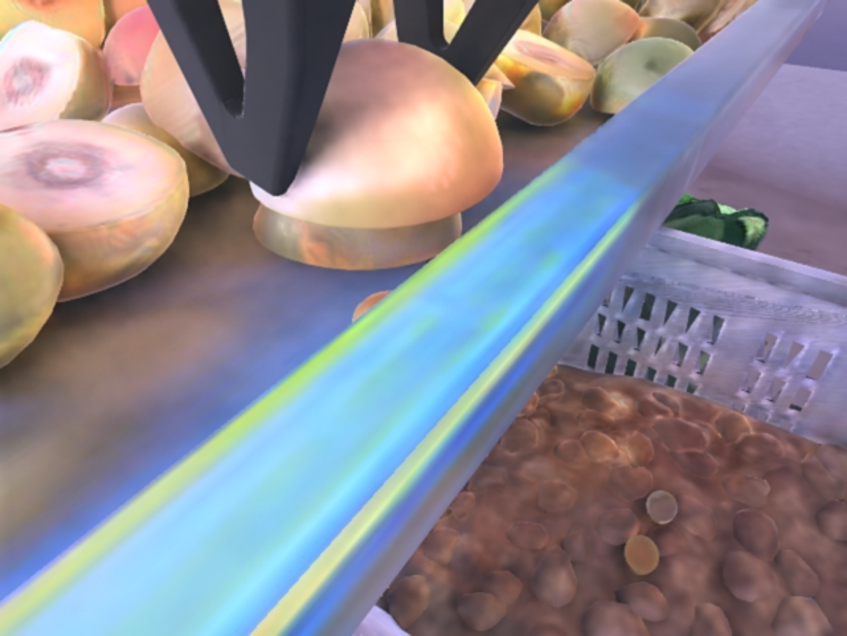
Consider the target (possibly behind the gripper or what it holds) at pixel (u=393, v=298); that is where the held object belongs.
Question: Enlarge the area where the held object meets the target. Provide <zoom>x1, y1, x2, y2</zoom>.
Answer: <zoom>150, 0, 600, 450</zoom>
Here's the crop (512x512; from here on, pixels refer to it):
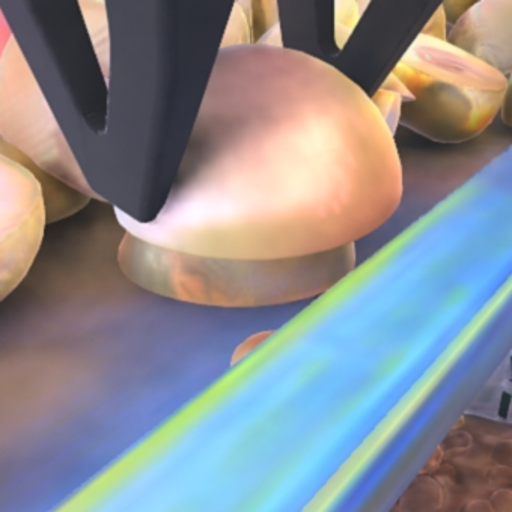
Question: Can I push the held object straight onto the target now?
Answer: Yes. It's lined up and straight, so push it straight on.
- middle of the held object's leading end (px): (259, 191)
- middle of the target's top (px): (277, 339)
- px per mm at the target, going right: 4.3
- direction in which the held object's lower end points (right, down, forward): [0.02, 0.78, 0.63]
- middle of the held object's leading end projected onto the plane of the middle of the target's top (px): (271, 337)
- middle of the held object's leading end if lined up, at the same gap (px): (266, 193)
